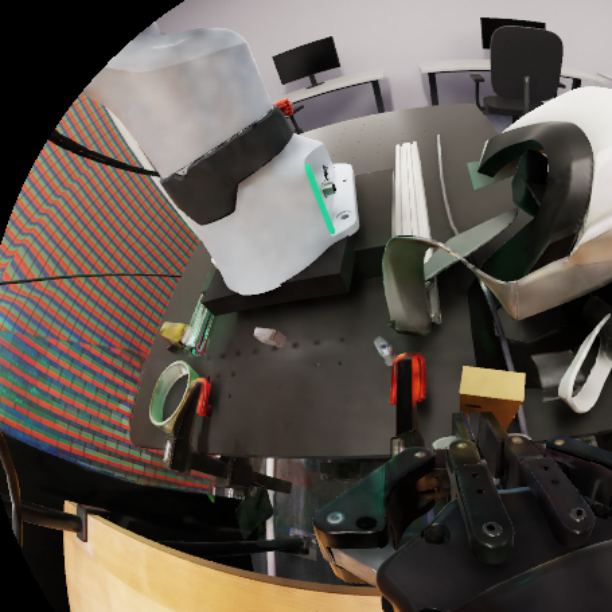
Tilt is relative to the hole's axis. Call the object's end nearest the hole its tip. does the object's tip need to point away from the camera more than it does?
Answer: yes
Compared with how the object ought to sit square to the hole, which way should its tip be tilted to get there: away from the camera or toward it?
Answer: Away from the camera
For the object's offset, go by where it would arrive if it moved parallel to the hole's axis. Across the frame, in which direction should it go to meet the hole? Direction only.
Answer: left
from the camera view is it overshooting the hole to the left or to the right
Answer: to the right
